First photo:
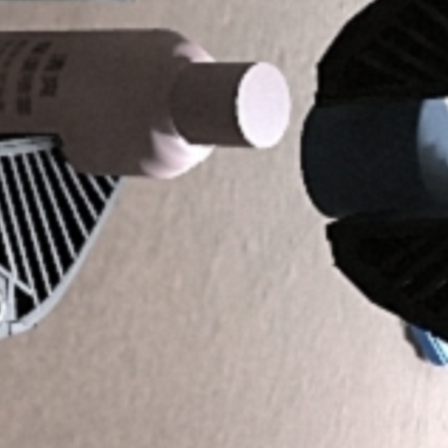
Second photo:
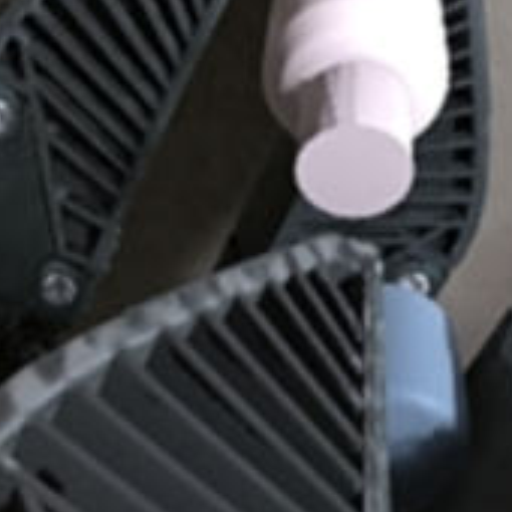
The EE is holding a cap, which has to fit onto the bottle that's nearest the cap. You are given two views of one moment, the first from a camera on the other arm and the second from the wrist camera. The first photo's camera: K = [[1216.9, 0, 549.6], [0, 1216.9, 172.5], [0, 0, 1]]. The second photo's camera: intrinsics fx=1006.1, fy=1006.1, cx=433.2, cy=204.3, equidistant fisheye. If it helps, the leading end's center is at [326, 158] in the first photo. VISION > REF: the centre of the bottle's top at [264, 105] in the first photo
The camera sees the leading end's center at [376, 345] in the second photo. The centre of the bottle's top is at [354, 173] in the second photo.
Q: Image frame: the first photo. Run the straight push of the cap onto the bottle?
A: Not yet. Swing the cap's rear end 5° down in the image and 8° towards the camera, pivoting on its leading end. Move the cap 7 mm up in the image and 6 mm away from the camera. Then push it straight on.
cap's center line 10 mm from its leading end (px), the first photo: [400, 153]
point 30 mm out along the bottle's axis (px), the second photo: [352, 420]
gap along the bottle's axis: 14 mm
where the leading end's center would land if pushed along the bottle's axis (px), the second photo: [375, 241]
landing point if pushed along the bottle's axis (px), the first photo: [233, 155]

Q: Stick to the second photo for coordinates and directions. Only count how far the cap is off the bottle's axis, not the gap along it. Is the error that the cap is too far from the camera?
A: Yes

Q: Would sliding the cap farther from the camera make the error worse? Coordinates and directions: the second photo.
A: Yes

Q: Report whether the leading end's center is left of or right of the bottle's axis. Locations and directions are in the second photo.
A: right
